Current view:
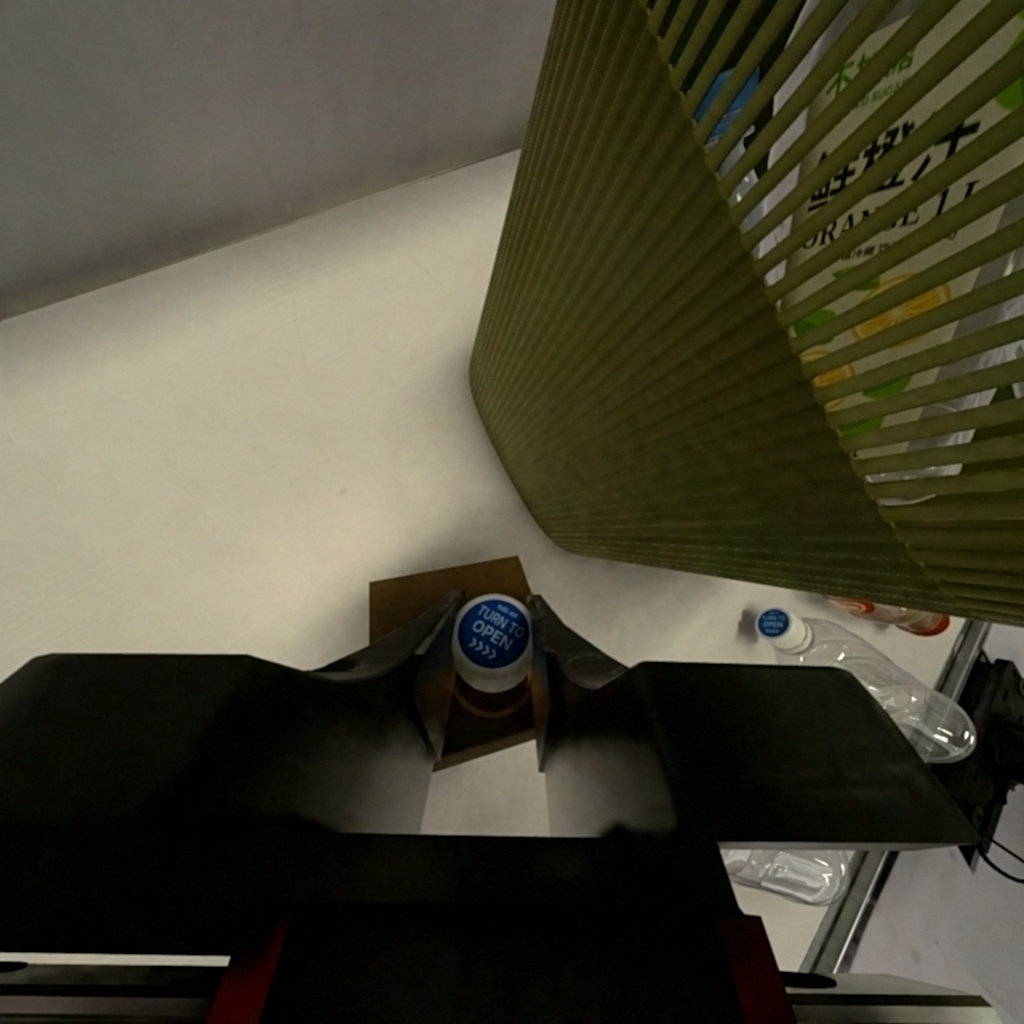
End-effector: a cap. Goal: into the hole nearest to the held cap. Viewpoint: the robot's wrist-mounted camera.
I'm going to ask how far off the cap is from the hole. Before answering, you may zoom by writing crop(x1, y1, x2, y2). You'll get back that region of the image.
crop(360, 610, 560, 810)
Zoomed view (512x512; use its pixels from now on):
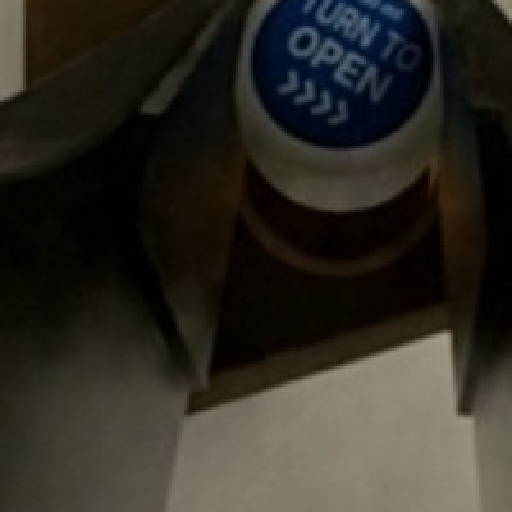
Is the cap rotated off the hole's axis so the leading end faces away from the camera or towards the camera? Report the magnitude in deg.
Away, 0.6°
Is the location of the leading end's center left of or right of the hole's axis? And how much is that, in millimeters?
Left, 0.6 mm
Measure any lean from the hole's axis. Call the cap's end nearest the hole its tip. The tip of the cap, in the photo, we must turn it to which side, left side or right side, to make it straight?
left
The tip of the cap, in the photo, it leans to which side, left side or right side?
right
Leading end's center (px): (343, 98)
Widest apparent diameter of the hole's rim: 203 px
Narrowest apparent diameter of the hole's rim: 194 px
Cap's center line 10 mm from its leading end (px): (343, 70)
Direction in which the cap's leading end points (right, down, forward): [-0.03, 0.69, 0.72]
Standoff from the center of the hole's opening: 22.2 mm
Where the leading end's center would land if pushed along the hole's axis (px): (336, 152)
